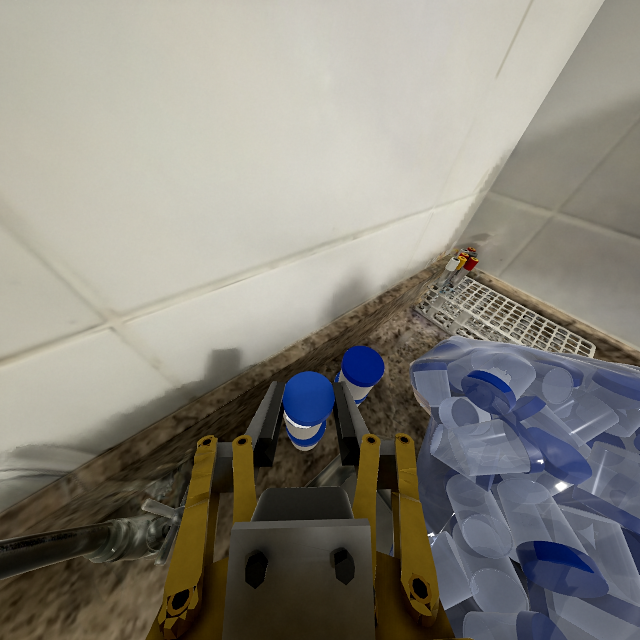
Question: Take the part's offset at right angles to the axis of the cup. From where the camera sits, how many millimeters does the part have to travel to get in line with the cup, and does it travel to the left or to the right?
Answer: 3.4 mm, to the left
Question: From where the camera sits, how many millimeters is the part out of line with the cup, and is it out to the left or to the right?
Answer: 3.4 mm, to the right
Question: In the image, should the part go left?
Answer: Yes
